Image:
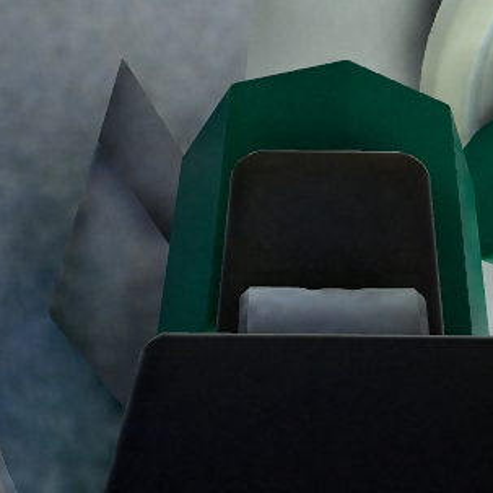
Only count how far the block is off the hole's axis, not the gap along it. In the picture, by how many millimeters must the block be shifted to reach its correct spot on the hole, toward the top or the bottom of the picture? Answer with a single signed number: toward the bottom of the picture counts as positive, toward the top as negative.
-5 mm
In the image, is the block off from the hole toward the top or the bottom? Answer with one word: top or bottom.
bottom
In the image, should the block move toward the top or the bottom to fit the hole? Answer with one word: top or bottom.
top
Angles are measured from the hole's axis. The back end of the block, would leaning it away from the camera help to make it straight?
No
